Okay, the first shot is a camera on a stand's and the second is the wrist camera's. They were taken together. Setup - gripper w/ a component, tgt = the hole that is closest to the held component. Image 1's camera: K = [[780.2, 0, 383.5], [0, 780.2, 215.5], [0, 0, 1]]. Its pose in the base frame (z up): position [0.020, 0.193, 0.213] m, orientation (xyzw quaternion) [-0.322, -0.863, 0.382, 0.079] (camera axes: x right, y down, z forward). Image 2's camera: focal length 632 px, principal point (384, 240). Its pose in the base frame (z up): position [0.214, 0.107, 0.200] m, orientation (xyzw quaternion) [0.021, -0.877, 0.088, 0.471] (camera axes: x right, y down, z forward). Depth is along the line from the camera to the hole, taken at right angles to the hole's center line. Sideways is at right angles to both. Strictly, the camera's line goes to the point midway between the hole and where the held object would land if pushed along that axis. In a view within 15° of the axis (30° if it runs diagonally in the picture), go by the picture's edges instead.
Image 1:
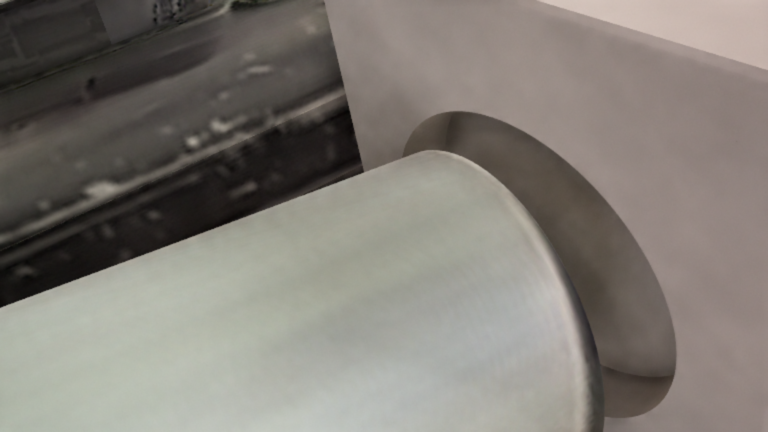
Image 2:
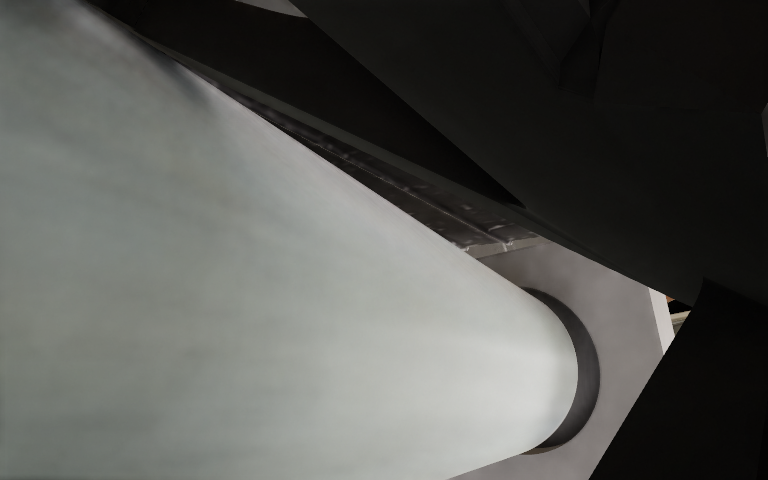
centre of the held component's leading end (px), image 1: (477, 318)
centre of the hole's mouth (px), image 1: (519, 271)
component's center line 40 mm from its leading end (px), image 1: (311, 401)
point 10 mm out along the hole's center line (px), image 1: (486, 298)
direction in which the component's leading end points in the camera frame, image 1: [0.84, -0.34, 0.43]
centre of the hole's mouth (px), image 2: (514, 369)
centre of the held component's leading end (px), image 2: (490, 368)
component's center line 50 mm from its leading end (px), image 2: (453, 363)
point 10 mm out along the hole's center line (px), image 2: (505, 371)
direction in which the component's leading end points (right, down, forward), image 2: [0.42, 0.22, 0.88]
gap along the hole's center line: 11.5 mm
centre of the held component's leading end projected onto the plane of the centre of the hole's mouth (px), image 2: (500, 366)
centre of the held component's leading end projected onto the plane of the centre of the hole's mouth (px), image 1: (514, 287)
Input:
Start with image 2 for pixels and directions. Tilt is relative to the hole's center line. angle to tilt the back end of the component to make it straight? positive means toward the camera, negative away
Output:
-10°
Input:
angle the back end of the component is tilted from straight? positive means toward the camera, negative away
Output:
+10°
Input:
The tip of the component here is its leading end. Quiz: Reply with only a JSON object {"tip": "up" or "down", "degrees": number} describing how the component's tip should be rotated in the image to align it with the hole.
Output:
{"tip": "up", "degrees": 6}
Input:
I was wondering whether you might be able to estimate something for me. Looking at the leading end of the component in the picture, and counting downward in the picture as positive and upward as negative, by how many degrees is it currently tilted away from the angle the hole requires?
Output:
+6°
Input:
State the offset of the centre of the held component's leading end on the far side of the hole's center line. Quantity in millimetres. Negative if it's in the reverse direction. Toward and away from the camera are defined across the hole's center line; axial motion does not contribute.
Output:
+6.0
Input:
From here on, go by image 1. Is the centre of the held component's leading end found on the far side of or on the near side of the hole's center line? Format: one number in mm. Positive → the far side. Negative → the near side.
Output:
+6.3
